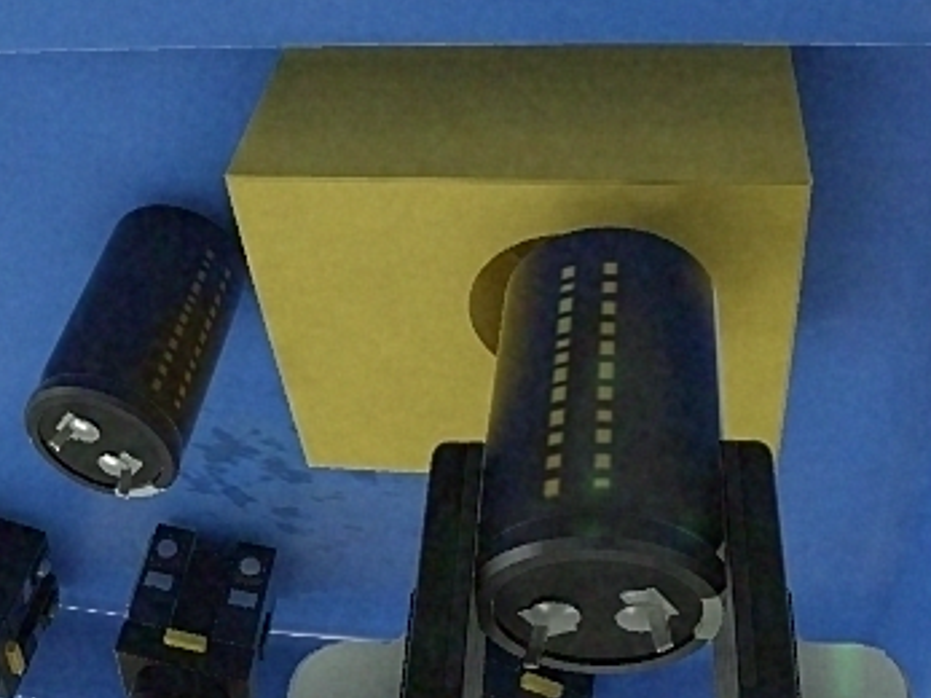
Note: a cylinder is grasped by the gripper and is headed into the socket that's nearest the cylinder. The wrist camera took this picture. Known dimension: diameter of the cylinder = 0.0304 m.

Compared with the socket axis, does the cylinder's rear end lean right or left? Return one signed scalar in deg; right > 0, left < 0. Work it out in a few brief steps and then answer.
Leading end at (611, 302)
50 mm back along its center line: (598, 601)
If it were straight, that would be at (595, 601)
The difference has a component of 3.4 px right
At about 8.71 px/mm, that's 3.4 / 8.71 = 0.4 mm
Its rear end leans asin(0.4 / 50) = 0° that way
=> 0

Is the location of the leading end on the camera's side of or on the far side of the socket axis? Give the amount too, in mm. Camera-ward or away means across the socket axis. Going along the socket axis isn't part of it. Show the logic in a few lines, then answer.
Leading end at (611, 302), socket at (573, 314)
Gap along the axis ≈ 12.3 mm
Pushed straight in, it lands at (613, 245)
Its miss has a component of 70.6 px towards the camera
Scale that way ≈ 4.68 px/mm
Offset = 70.6 / 4.68 = 15.1 mm
=> camera's side, 15.1 mm

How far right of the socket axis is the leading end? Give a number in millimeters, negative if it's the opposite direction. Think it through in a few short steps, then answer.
Leading end at (611, 302), socket at (573, 314)
Gap along the axis ≈ 12.3 mm
Pushed straight in, it lands at (613, 245)
Its miss has a component of 35.3 px right
Scale that way ≈ 6.43 px/mm
Offset = 35.3 / 6.43 = 5.5 mm
=> +5.5

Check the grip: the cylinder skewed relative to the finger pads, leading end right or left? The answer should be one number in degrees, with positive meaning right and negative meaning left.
+2

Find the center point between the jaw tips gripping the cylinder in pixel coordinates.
(600, 479)

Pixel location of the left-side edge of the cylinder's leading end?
(505, 295)

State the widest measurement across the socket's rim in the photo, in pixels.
212 px

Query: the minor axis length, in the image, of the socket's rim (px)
150 px

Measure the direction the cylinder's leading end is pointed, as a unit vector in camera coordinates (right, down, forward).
[0.05, -0.59, 0.81]

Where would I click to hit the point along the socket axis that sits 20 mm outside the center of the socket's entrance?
(566, 408)

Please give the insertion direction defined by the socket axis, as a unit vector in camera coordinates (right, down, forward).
[0.06, -0.58, 0.81]

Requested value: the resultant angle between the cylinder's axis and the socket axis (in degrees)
0°
